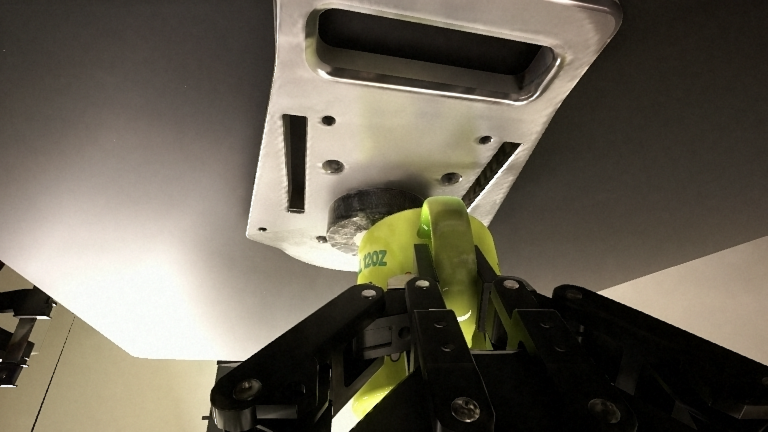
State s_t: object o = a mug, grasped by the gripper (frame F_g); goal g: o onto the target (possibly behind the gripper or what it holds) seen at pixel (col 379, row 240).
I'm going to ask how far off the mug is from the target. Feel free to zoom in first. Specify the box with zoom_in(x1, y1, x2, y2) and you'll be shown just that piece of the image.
zoom_in(260, 70, 610, 420)
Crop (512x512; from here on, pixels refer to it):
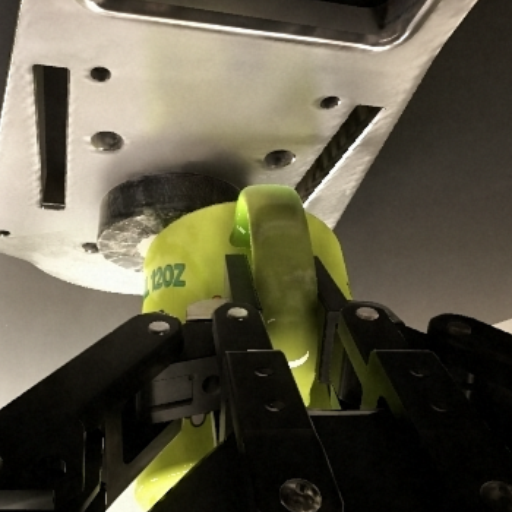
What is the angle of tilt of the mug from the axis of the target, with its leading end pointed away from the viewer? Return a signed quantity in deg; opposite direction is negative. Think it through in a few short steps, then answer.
Leading end at (241, 266)
10 mm back along its center line: (243, 285)
If it were straight, that would be at (243, 287)
The difference has a component of 2.0 px toward the viewer
At about 0.82 px/mm, that's 2.0 / 0.82 = 2.4 mm
Its tail end leans asin(2.4 / 10) = 14° that way, so its leading end points away from the viewer
=> 14
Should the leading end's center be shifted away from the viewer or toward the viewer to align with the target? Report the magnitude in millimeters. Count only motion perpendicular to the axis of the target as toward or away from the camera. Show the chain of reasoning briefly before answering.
Leading end at (241, 266), target at (175, 249)
Gap along the axis ≈ 11.3 mm
Pushed straight on, it lands at (239, 243)
Its miss has a component of 4.2 px toward the viewer
Scale that way ≈ 0.91 px/mm
Offset = 4.2 / 0.91 = 4.6 mm
=> 4.6 mm away
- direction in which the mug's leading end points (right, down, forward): [0.00, -0.74, 0.67]
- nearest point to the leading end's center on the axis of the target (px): (175, 272)
